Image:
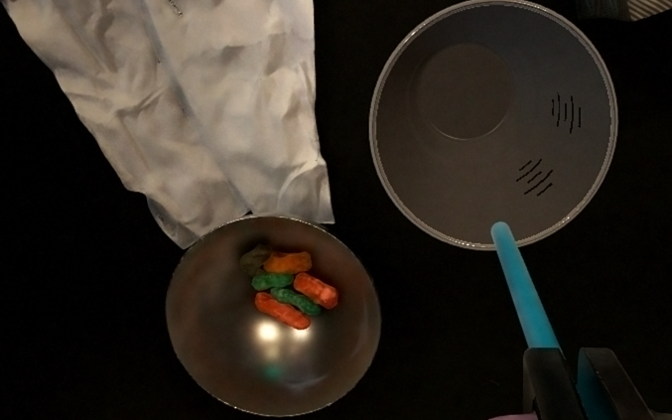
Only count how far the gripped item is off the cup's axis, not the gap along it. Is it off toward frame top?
No
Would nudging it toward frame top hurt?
No
